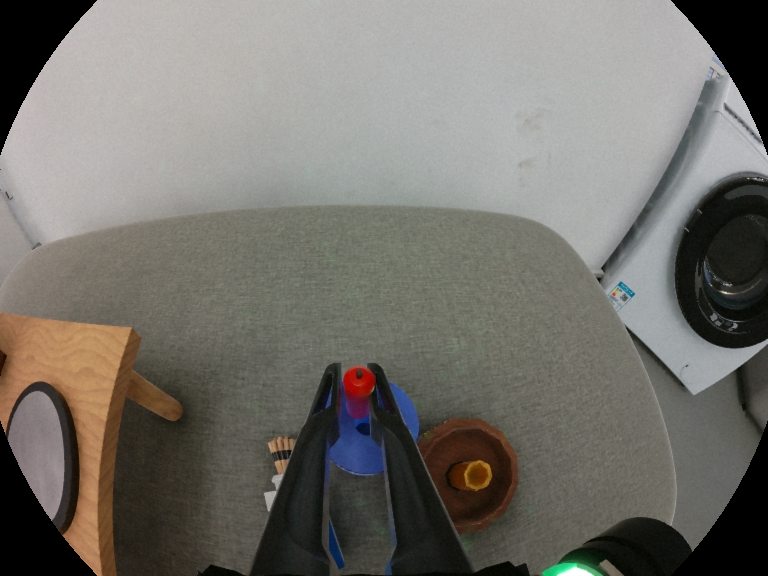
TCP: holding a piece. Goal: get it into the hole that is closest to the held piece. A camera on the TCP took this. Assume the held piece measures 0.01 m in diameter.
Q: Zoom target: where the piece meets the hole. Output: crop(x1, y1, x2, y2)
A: crop(310, 360, 410, 460)
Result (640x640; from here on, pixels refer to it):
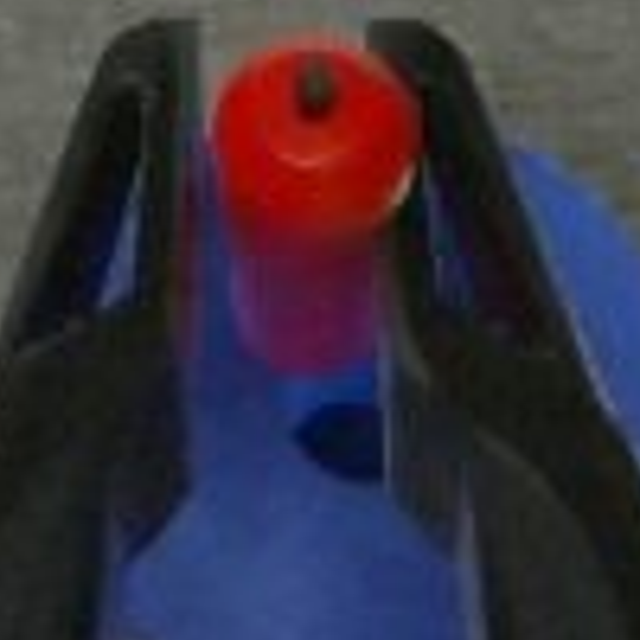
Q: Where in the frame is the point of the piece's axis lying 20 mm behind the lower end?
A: [312, 220]
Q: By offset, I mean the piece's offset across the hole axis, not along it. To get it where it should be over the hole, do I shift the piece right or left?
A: right
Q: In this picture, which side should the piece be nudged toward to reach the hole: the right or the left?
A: It should be nudged toward the right.
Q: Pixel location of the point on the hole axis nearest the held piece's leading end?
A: [369, 398]
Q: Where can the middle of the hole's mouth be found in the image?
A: [367, 405]
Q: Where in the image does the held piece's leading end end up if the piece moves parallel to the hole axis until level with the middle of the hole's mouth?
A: [309, 316]
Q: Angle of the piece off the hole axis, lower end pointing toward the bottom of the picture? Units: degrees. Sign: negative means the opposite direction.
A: 0
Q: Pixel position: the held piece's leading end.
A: [310, 308]
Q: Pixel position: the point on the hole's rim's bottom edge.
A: [366, 483]
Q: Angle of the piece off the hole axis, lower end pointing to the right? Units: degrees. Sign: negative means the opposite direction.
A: +1
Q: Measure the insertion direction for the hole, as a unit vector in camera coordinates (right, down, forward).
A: [-0.10, 0.63, 0.77]
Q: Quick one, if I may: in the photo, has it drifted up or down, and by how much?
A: Up, 6.1 mm
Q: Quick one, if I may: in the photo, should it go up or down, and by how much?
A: Down, 6.1 mm
